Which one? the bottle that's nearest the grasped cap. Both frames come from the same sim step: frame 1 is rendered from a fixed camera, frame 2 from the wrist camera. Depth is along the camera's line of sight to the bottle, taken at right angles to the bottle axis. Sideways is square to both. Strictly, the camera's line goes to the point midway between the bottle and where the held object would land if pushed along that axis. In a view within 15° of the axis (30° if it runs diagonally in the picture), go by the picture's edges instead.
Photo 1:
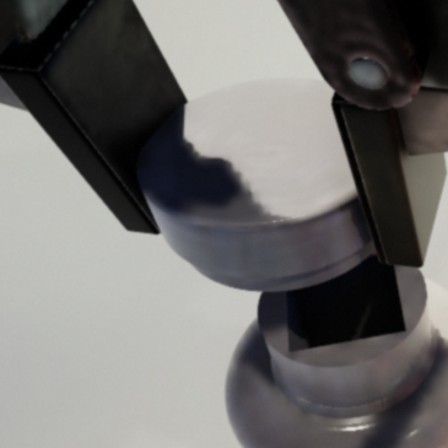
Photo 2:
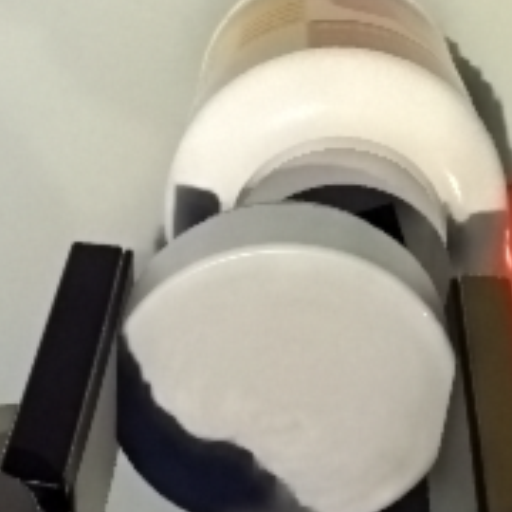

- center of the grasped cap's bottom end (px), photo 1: (289, 215)
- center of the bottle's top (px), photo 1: (343, 298)
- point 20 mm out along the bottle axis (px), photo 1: (324, 222)
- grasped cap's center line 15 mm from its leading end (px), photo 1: (270, 145)
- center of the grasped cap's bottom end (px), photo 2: (283, 334)
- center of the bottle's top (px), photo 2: (340, 288)
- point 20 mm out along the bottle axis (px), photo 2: (344, 366)
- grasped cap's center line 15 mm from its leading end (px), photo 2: (282, 403)
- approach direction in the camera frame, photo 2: [0.14, -0.37, 0.92]
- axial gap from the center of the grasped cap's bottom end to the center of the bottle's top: 17.9 mm
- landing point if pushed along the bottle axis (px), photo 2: (286, 266)
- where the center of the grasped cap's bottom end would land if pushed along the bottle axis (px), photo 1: (308, 283)
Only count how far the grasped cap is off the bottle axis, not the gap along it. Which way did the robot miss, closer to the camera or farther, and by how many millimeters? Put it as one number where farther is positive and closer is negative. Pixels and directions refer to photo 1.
+6.3 mm
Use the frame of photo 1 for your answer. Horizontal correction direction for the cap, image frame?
right
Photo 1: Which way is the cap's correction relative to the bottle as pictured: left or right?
Right
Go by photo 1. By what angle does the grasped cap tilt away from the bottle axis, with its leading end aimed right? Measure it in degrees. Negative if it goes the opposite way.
-1
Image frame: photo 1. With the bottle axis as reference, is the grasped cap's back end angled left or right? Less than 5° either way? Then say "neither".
neither
